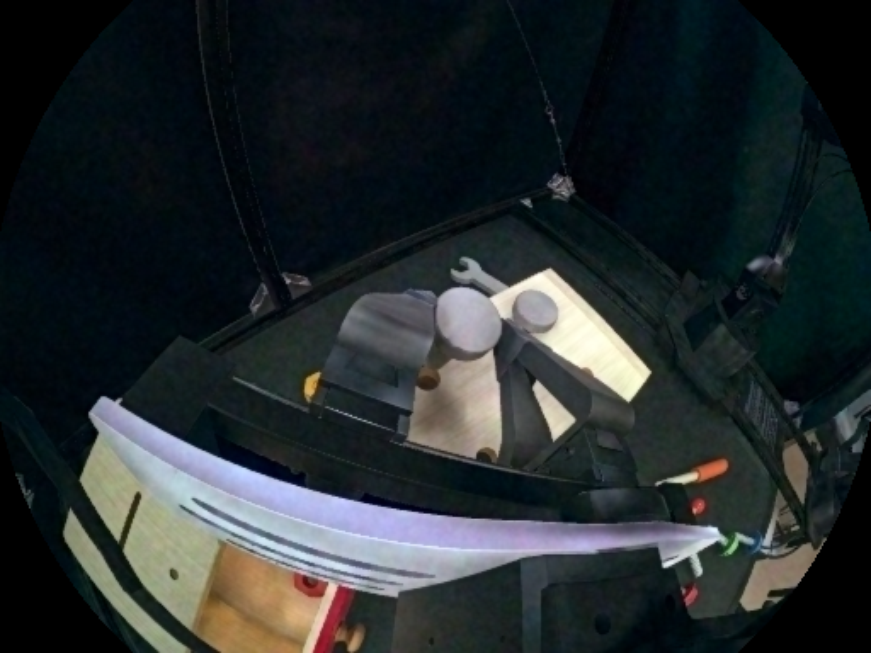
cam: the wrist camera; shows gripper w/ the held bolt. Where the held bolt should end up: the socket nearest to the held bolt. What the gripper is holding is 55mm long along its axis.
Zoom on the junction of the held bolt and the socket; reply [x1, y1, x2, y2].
[370, 260, 550, 440]
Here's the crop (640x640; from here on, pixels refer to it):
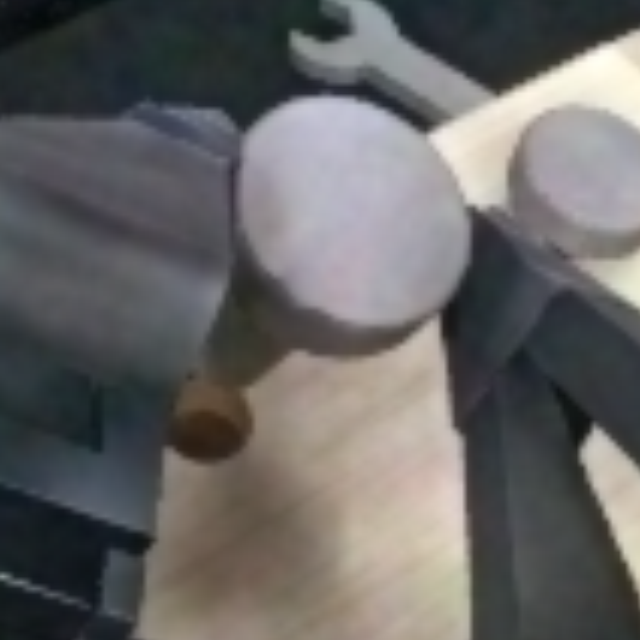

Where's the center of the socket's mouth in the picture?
x=205, y=419

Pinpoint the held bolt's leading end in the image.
x=227, y=350

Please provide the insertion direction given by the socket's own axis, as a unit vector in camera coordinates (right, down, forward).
[-0.11, 0.58, 0.81]

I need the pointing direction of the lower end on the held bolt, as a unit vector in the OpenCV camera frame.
[-0.30, 0.42, 0.85]

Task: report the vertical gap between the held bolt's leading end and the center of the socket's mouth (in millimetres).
6.2 mm

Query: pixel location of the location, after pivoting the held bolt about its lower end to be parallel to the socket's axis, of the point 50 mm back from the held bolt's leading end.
x=266, y=162

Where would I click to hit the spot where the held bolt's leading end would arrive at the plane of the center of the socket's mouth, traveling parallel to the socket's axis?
x=224, y=368

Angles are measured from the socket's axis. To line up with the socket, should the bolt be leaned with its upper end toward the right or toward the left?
Its upper end should be leaned toward the left.

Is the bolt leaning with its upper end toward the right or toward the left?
Its upper end is leaning toward the right.

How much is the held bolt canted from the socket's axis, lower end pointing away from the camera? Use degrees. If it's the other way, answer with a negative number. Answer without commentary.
6.9

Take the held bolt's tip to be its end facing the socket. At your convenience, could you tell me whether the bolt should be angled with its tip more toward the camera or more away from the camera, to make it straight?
Toward

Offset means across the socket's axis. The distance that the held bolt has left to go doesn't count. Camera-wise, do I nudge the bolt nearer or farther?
nearer
